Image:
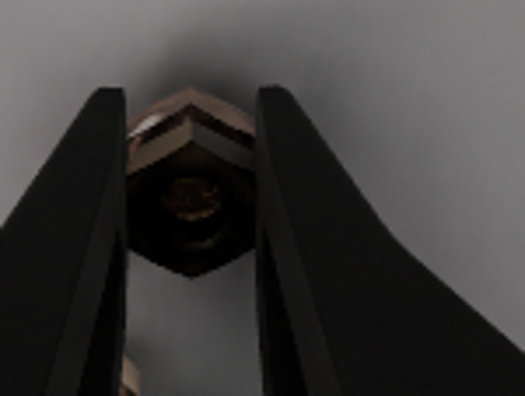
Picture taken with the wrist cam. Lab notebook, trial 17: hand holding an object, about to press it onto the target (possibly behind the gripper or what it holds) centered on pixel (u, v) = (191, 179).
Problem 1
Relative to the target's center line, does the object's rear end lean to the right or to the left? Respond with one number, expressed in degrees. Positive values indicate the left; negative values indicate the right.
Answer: 0
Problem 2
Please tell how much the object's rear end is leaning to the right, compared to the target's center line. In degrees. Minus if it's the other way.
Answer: 0
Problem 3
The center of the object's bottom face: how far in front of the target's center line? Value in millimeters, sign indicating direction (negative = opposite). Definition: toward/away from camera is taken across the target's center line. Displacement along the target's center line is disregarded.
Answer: -0.4
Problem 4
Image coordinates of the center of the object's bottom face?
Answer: (191,187)
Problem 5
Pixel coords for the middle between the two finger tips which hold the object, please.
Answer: (191,128)
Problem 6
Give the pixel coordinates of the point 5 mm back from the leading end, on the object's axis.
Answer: (191,206)
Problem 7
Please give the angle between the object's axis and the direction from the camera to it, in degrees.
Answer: 25
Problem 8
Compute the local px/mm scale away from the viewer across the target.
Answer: 7.8
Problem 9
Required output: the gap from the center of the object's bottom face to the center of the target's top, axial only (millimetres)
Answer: 1.3
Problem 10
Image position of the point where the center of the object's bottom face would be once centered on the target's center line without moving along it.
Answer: (191,183)
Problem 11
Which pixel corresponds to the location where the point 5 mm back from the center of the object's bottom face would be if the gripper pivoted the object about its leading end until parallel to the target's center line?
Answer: (191,206)
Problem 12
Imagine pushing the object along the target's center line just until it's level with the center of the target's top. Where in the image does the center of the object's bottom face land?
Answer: (191,182)
